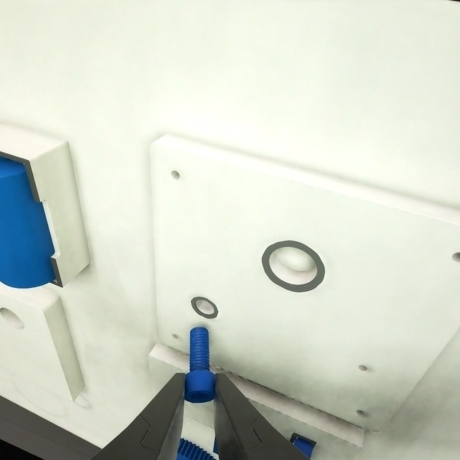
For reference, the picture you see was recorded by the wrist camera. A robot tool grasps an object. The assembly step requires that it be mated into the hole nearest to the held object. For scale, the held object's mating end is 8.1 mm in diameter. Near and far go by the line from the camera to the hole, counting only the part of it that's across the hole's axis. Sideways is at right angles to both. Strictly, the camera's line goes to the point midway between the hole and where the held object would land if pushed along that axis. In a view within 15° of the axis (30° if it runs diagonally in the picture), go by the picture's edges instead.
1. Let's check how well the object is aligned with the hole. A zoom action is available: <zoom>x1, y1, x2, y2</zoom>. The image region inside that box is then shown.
<zoom>110, 290, 260, 440</zoom>
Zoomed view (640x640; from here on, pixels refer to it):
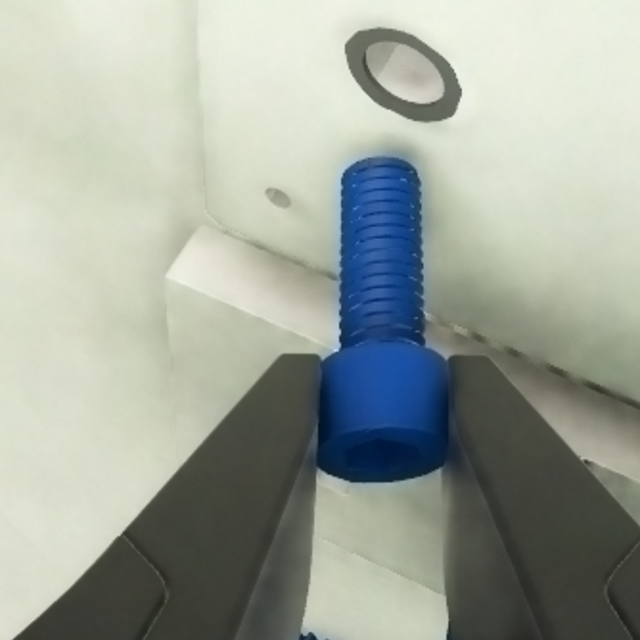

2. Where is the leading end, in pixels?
(380, 177)

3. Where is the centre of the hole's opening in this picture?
(403, 75)

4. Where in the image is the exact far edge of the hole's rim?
(389, 99)

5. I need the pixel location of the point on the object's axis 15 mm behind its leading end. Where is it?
(382, 318)

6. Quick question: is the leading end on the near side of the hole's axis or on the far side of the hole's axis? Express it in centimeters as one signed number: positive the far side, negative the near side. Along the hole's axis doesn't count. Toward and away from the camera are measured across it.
0.94

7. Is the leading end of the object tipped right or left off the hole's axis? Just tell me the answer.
Left

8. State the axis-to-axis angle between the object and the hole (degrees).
27°
